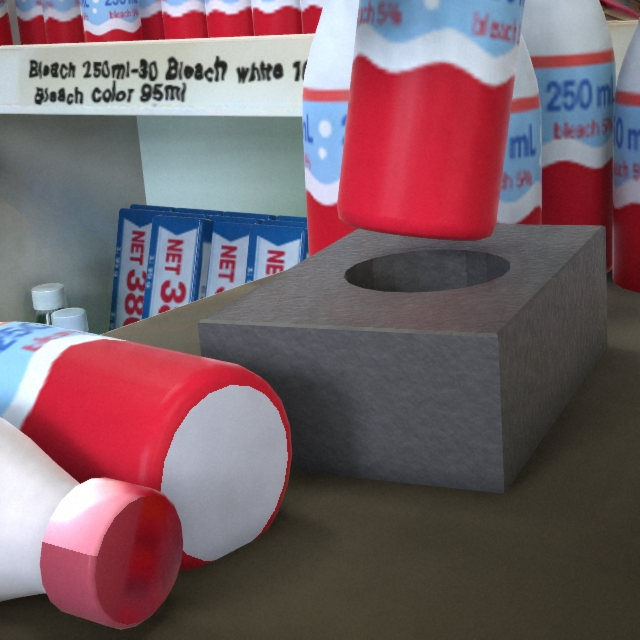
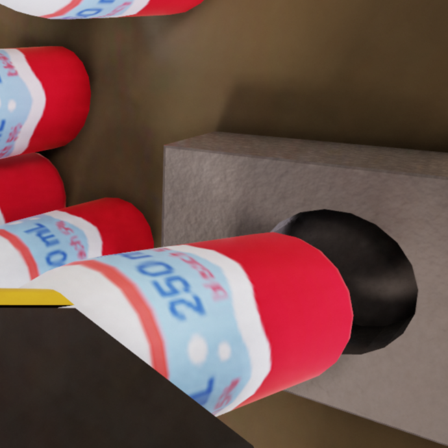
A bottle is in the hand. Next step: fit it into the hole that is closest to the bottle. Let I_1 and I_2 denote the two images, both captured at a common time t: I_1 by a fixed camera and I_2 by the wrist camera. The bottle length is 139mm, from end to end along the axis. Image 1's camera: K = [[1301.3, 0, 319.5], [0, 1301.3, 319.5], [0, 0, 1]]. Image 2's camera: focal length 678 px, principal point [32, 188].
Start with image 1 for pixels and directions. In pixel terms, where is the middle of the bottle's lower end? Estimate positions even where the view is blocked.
[414, 231]
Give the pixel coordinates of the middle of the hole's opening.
[426, 269]
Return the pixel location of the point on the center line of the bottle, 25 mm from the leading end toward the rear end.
[424, 143]
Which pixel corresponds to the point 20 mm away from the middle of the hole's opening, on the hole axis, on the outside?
[423, 198]
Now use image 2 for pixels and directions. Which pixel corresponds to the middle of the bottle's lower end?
[283, 303]
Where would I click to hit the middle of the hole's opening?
[330, 282]
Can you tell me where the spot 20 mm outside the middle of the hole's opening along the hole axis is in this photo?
[305, 302]
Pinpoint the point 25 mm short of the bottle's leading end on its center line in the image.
[235, 316]
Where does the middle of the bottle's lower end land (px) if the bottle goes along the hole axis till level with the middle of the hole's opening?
[294, 295]
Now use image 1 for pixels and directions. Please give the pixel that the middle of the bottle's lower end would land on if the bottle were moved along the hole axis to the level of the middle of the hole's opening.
[416, 259]
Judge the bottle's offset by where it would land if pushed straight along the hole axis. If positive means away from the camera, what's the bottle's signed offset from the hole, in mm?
+12.4 mm
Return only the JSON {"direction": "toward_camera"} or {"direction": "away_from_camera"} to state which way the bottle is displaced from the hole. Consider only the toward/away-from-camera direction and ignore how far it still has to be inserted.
{"direction": "away_from_camera"}
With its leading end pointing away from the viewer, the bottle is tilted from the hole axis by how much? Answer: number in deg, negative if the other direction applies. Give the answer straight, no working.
-8
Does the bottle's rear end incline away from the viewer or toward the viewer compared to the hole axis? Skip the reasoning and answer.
Away
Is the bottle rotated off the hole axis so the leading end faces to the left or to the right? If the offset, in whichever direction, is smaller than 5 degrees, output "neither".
Left
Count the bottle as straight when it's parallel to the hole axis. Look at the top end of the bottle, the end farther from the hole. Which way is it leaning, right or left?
Right
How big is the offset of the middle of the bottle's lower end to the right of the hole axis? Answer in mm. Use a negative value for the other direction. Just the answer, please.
-2.9
